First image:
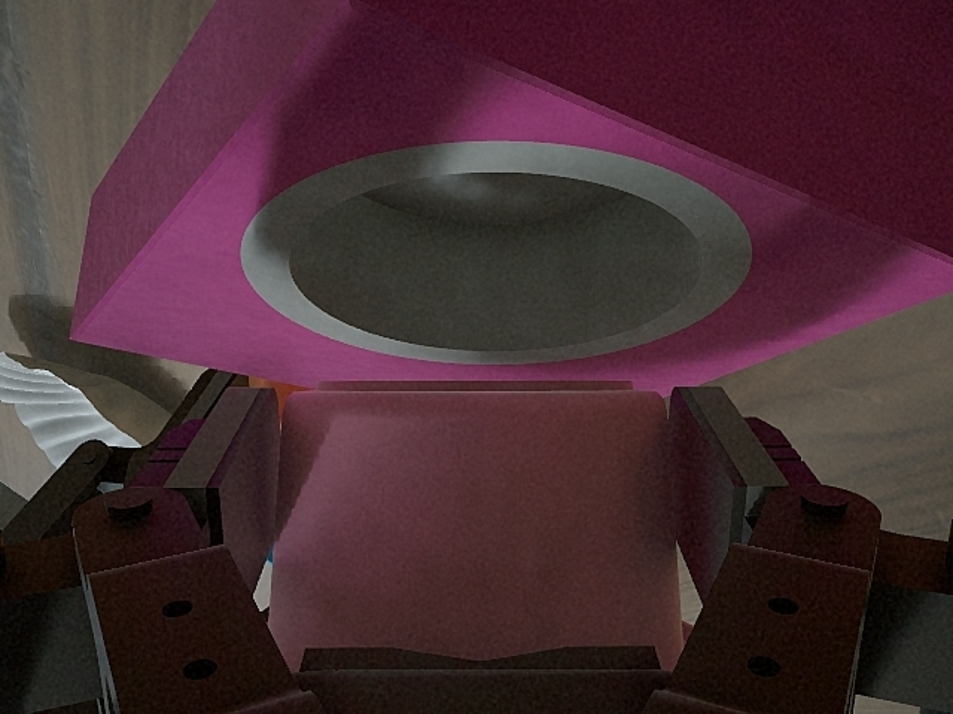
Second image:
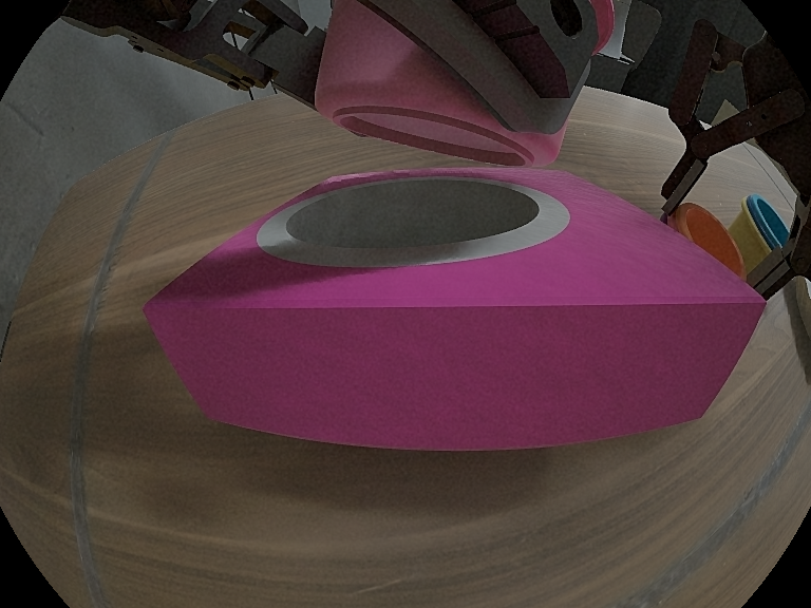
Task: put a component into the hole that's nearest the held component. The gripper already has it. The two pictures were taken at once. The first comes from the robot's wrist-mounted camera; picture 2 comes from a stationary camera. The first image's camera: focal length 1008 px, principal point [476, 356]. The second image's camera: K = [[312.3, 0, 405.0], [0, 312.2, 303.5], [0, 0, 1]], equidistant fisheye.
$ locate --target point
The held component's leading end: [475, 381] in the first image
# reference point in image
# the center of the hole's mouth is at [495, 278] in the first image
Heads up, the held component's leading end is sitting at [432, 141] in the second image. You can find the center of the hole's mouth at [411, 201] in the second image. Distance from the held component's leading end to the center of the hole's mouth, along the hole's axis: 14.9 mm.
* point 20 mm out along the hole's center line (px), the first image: [495, 401]
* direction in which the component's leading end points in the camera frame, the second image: [-0.21, 0.90, 0.38]
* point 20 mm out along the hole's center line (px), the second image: [404, 122]
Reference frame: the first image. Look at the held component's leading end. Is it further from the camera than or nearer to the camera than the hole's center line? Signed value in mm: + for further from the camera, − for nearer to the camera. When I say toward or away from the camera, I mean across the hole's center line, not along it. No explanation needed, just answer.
5
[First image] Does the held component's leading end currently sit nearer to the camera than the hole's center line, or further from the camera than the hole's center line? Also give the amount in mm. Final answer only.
further, 5 mm
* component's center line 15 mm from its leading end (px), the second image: [445, 85]
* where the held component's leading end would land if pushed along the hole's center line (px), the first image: [475, 293]
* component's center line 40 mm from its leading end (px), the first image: [475, 641]
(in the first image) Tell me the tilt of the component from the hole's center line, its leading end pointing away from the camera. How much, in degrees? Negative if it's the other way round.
-19
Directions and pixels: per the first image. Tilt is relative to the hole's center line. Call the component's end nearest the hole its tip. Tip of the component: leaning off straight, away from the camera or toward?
Toward
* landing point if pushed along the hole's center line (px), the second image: [436, 199]
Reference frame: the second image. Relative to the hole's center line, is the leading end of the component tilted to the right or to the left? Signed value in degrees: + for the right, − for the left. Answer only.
-16
